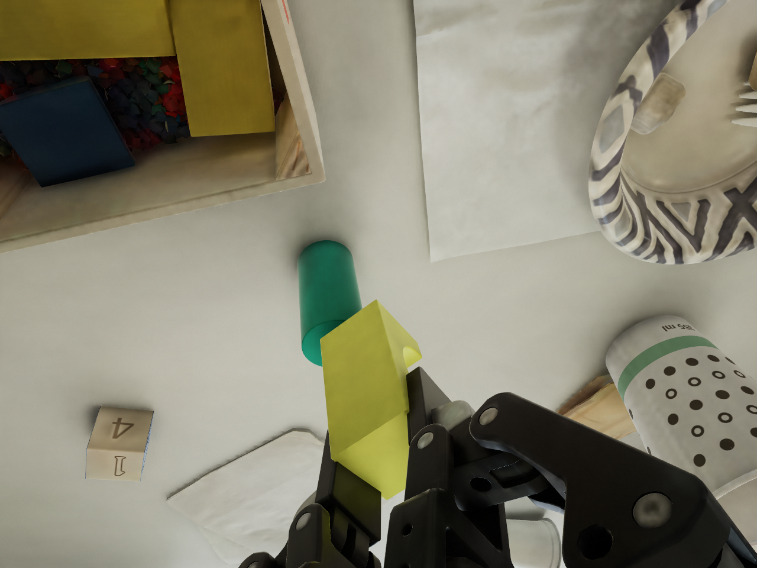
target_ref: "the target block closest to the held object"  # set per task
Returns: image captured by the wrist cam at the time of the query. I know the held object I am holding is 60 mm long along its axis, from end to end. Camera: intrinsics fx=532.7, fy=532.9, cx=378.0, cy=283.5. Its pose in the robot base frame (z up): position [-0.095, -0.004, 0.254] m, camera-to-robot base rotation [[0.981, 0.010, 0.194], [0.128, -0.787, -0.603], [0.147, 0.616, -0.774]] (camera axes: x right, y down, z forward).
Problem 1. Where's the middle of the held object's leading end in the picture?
(369, 341)

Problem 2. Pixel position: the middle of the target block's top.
(335, 345)

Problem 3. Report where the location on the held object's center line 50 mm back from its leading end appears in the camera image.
(389, 433)

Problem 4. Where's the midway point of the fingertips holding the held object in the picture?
(392, 417)

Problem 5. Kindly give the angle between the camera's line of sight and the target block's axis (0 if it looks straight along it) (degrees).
45 deg

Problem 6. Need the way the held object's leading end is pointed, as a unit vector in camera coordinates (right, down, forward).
[-0.15, -0.51, 0.85]

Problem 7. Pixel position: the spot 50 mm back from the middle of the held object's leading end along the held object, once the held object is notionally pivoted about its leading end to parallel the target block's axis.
(389, 445)

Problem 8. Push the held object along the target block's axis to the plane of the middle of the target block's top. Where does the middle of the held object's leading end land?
(366, 327)

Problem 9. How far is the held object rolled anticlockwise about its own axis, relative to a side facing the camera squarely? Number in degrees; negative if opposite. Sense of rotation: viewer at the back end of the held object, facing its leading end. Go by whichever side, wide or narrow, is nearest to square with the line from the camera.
27

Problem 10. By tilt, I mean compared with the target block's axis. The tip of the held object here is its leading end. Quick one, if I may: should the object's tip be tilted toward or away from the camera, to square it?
Toward

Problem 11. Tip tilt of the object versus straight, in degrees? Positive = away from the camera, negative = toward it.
+7°

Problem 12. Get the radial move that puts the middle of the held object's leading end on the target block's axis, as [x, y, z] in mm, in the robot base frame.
[-12.5, -10.1, 0.0]

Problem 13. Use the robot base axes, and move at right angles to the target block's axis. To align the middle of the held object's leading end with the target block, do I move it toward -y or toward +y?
-y

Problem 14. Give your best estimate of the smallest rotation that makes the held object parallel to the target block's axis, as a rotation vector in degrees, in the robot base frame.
[7, 1, 0]

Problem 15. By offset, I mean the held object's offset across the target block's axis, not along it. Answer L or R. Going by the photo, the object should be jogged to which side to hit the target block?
L

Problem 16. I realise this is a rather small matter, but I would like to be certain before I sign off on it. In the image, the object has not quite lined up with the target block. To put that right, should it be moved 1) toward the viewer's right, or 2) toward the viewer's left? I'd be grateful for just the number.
2

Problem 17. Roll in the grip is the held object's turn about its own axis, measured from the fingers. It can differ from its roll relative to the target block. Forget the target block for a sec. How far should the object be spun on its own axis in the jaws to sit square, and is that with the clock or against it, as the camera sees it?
2 degrees against the clock

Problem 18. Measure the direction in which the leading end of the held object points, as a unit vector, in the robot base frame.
[0.01, -0.13, -0.99]

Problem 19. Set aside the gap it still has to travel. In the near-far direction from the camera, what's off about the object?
It's too near the camera.

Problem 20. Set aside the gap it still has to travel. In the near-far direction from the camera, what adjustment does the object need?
Move it farther from the camera.
